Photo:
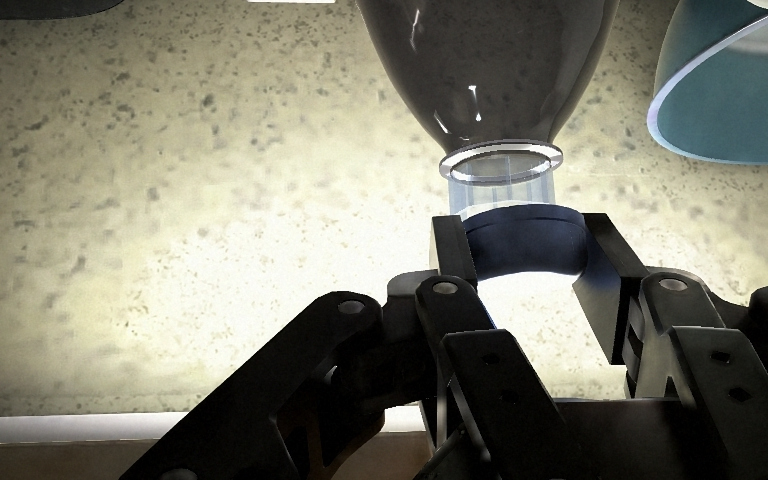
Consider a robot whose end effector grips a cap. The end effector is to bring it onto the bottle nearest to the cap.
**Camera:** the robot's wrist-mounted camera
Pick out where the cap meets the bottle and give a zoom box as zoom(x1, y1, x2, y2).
zoom(370, 140, 600, 370)
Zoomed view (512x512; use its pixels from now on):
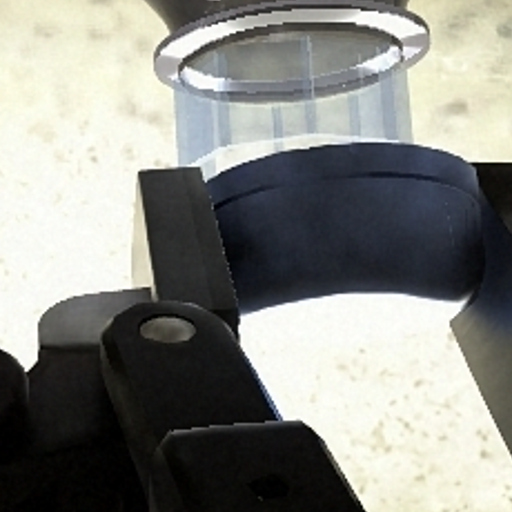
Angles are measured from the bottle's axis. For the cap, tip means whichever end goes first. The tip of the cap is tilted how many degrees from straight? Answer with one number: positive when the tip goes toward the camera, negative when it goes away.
-4°
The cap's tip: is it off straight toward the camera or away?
Away, by 4°.
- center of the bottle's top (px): (296,167)
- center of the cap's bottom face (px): (330,191)
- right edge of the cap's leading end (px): (477,177)
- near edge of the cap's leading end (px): (328,142)
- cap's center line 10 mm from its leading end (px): (338,275)
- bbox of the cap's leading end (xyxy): [191, 140, 476, 232]
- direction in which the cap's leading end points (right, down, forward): [-0.03, -0.95, 0.30]
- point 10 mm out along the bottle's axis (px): (302,252)
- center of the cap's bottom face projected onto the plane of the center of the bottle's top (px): (328,164)
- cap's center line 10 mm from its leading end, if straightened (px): (336,277)
